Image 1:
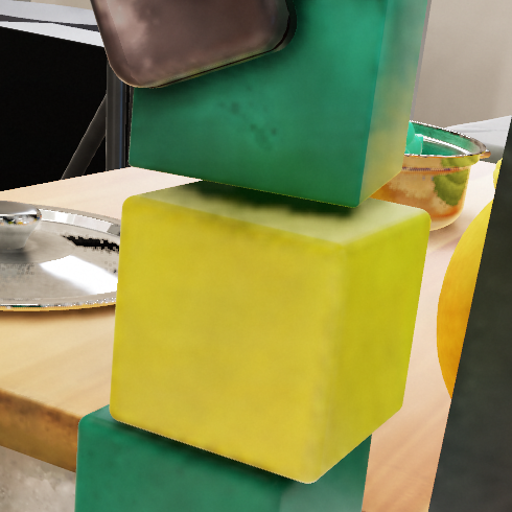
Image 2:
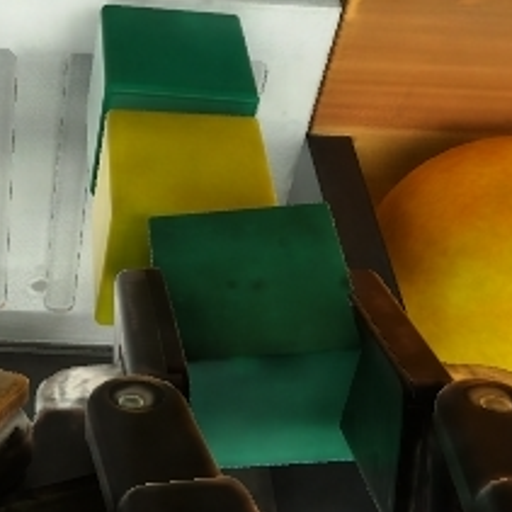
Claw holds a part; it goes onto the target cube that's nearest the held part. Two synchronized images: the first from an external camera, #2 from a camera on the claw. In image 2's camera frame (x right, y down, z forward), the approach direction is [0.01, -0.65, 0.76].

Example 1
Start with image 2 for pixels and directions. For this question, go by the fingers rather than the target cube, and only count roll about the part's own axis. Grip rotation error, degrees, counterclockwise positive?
+6.7°

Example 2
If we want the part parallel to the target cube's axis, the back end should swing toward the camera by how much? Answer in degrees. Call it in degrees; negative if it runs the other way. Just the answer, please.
-0.1

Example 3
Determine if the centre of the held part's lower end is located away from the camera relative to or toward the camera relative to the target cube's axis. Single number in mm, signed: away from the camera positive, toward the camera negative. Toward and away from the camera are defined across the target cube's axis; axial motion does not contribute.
-3.9

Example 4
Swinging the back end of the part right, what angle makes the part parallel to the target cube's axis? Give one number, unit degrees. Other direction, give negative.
0.0

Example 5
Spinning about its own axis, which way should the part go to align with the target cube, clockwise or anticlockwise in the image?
It should go clockwise.

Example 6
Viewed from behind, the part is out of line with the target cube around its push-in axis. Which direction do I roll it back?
Clockwise
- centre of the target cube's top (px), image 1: (287, 201)
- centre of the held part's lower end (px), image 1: (275, 170)
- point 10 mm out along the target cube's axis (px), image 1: (296, 121)
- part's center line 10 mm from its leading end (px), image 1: (283, 94)
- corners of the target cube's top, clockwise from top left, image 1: (118, 191), (243, 165), (436, 210), (345, 248)
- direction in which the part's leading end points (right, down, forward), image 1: [-0.14, 0.95, 0.30]
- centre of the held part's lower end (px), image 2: (238, 267)
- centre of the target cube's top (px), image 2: (184, 281)
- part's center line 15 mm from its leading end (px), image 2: (250, 337)
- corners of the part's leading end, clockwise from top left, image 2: (147, 215), (328, 199), (321, 314), (157, 327)
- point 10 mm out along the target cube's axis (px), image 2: (190, 326)
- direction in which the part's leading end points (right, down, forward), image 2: [0.01, -0.65, 0.76]
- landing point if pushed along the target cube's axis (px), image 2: (236, 259)
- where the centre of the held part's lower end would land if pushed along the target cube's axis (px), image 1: (273, 183)
